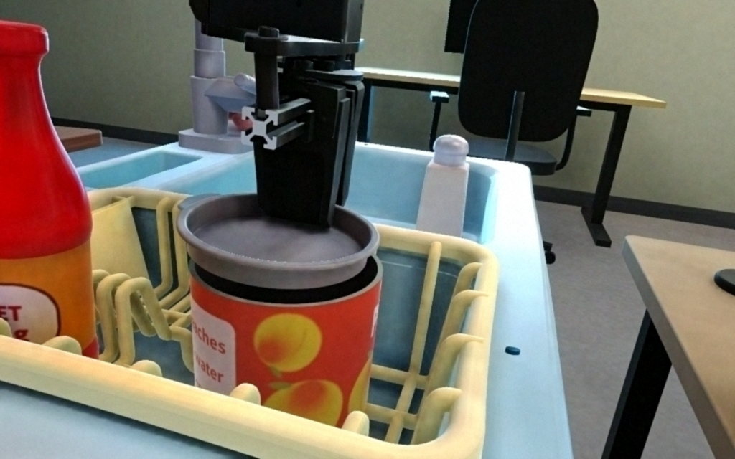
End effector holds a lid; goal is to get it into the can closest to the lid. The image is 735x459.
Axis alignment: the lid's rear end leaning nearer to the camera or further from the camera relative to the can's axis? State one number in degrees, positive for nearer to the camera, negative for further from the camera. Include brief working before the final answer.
If it were straight, the lid would be seen about 68° from end-on
It's seen about 67° from end-on
Its rear end leans 68 - 67 = 1° nearer to the camera, so its lower end points further from the camera
Answer: 1

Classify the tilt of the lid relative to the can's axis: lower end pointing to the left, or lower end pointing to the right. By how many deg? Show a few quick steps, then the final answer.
Lower end at [279, 247]
10 mm back along its center line: [282, 219]
If it were straight, that would be at [280, 219]
The difference has a component of 1.9 px to the right
At about 3.09 px/mm, that's 1.9 / 3.09 = 0.6 mm
Its rear end leans asin(0.6 / 10) = 3° that way, so its lower end points to the left
Answer: Left, 3°

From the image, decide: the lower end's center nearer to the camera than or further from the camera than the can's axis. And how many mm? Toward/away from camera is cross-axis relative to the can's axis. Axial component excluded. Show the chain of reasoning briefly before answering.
Lower end at [279, 247], can at [288, 261]
Gap along the axis ≈ 4.2 mm
Pushed straight in, it lands at [279, 259]
Its miss has a component of 2.5 px further from the camera
Scale that way ≈ 1.19 px/mm
Offset = 2.5 / 1.19 = 2.1 mm
Answer: Further, 2.1 mm
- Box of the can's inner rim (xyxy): [194, 230, 377, 304]
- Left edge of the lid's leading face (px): [187, 240]
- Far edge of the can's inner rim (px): [289, 230]
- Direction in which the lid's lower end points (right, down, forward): [-0.15, 0.93, 0.34]
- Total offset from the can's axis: 3.8 mm
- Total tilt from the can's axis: 4°
